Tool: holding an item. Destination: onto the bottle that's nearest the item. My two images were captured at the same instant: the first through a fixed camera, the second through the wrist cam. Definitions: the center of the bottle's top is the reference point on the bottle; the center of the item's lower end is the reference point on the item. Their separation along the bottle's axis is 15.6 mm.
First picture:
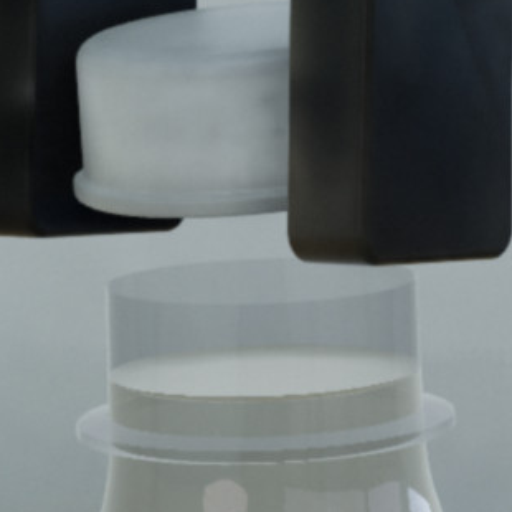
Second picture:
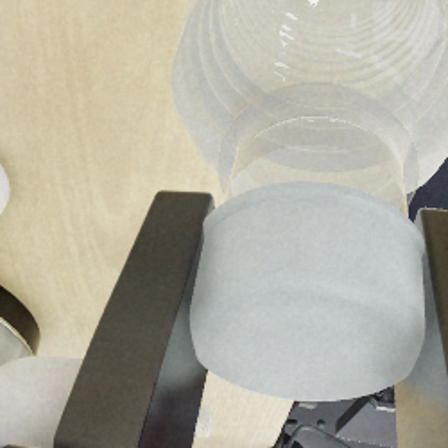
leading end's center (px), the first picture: (255, 177)
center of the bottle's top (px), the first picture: (265, 369)
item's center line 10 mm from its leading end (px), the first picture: (244, 55)
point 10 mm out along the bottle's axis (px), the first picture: (261, 246)
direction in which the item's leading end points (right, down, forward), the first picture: [0.09, 0.99, 0.13]
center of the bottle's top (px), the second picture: (317, 191)
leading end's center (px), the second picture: (310, 268)
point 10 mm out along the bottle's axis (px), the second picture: (314, 237)
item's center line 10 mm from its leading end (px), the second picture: (305, 338)
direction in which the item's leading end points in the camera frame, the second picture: [0.05, -0.82, 0.56]
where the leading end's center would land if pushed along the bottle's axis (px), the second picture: (315, 191)
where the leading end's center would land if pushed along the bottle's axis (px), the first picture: (262, 369)
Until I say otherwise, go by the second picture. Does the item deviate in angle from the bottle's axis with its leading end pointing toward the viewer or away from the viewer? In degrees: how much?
toward, 6 deg
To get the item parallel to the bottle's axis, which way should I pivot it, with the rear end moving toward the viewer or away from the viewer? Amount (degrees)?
toward, 6 deg
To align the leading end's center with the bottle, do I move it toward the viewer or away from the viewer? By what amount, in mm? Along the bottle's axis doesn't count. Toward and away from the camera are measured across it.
0 mm
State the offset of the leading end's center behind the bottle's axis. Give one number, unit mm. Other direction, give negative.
0
